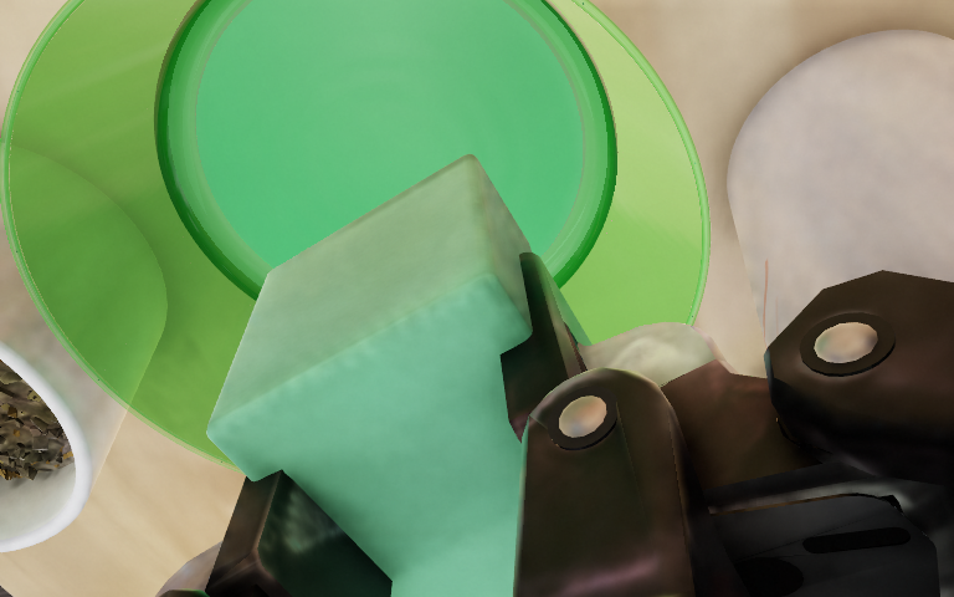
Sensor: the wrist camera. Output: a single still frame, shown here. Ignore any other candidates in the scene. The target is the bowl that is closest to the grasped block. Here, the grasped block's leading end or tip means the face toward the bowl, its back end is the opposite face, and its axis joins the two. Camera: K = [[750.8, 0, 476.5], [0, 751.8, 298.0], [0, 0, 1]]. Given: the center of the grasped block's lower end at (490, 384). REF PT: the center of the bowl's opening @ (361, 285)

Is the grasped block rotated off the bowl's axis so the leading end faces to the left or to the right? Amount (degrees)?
3° left
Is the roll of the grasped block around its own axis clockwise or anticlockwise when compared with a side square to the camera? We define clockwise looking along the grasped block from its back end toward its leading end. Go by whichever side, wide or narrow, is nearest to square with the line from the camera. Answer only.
Anticlockwise
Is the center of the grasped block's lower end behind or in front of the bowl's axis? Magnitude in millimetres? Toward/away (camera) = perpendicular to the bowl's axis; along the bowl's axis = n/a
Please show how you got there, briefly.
Leading end at (490, 384), bowl at (361, 285)
Gap along the axis ≈ 12.3 mm
Pushed straight in, it lands at (491, 337)
Its miss has a component of 36.4 px away from the viewer
Scale that way ≈ 4.37 px/mm
Offset = 36.4 / 4.37 = 8.3 mm
=> 8.3 mm behind
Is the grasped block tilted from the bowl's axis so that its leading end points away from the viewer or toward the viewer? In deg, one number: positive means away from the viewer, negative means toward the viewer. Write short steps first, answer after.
If it were straight, the grasped block would be seen about 44° from end-on
It's seen about 36° from end-on
Its back end leans 44 - 36 = 8° toward the viewer, so its leading end points away from the viewer
=> 8
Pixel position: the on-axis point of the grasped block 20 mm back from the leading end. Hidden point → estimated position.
(499, 464)
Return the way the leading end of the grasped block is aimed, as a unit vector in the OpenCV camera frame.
[-0.05, -0.49, 0.87]
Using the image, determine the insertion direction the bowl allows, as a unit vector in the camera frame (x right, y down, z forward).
[0.02, -0.61, 0.79]
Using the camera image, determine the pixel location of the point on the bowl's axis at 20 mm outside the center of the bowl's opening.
(342, 363)
